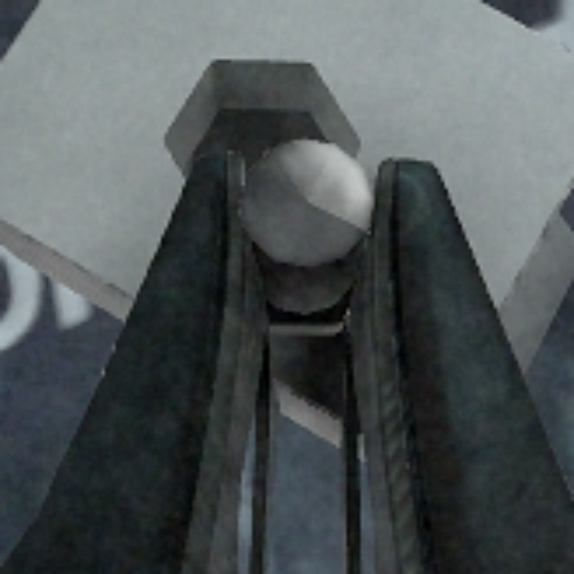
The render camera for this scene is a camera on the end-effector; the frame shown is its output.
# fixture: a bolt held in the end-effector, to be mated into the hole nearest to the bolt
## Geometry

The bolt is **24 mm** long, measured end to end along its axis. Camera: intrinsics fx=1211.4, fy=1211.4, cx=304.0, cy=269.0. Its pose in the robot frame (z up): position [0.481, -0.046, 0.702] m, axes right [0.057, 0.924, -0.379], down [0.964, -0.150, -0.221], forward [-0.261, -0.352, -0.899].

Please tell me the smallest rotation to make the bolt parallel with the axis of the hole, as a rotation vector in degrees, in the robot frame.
[1, 1, -1]

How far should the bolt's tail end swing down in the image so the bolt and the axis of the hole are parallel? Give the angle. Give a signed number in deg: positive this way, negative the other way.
2

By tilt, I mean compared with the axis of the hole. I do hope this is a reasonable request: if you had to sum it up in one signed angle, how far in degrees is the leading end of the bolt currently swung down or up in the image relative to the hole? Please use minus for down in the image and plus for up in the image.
-2°

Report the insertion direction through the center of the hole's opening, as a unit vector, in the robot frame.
[-0.09, -0.39, -0.92]

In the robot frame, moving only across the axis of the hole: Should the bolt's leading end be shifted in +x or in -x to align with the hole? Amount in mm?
12.4 mm -x

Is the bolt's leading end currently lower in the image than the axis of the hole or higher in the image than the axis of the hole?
Lower

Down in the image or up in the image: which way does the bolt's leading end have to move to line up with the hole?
Up

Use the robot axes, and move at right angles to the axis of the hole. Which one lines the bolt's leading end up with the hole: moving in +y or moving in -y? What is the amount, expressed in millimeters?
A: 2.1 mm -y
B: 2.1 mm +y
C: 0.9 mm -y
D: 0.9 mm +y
A

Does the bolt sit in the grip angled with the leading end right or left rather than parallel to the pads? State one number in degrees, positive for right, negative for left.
-2

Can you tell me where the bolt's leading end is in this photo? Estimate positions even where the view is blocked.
(301, 275)

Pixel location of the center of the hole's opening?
(262, 142)

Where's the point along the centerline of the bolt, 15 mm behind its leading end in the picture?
(306, 234)

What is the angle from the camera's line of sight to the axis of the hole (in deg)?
16

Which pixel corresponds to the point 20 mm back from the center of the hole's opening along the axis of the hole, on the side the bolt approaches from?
(257, 64)

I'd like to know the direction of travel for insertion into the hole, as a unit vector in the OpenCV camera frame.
[-0.02, 0.18, 0.98]

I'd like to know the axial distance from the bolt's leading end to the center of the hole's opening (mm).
2.3

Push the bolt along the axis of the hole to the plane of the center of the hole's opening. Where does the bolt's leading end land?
(301, 279)

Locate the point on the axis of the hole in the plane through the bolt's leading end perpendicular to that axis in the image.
(262, 134)

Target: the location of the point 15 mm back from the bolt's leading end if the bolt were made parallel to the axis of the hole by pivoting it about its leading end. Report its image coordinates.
(304, 239)
